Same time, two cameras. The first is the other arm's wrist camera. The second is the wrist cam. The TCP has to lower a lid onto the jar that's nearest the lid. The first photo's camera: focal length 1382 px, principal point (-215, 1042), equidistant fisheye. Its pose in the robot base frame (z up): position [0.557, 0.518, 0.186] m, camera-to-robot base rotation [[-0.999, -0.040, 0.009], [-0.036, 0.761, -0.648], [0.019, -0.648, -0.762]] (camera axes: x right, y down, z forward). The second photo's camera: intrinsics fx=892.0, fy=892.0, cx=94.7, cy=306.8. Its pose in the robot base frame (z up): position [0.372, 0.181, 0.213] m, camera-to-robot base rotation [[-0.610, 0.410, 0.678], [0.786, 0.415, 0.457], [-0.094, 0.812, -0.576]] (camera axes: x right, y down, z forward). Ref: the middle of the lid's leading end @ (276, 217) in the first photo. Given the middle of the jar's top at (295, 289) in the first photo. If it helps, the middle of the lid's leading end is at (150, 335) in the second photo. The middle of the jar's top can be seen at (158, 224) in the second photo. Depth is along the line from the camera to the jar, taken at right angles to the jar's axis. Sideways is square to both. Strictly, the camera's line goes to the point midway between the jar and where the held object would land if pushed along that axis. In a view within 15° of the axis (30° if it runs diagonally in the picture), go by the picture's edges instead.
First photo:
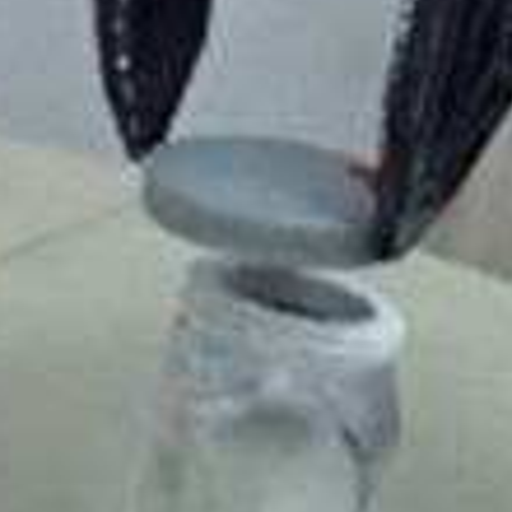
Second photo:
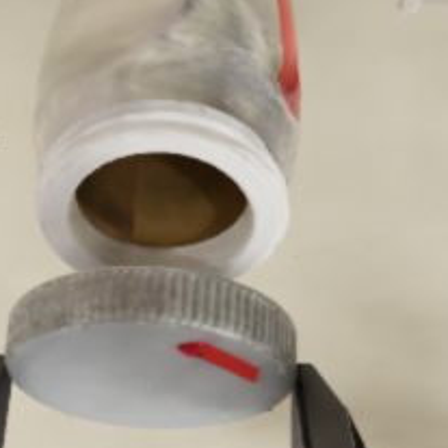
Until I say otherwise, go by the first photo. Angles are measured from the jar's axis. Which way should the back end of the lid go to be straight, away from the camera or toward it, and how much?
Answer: Away from the camera, 8 degrees.
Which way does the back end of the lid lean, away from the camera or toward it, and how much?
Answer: Toward the camera, 8 degrees.
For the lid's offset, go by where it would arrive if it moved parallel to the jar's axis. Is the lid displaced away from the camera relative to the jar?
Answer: No
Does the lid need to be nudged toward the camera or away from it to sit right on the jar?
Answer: Away from it
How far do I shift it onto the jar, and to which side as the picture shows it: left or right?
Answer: 6 mm to the right
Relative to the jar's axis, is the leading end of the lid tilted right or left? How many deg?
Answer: Right, 4°
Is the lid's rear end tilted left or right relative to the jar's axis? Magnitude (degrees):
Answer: Left, 4°
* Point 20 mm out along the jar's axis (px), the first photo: (313, 196)
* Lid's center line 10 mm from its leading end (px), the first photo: (280, 169)
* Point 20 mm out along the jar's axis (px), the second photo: (151, 316)
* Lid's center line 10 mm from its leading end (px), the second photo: (147, 387)
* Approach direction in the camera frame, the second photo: [0.09, -0.81, 0.58]
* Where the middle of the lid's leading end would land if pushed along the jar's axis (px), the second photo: (155, 263)
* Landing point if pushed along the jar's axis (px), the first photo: (261, 294)
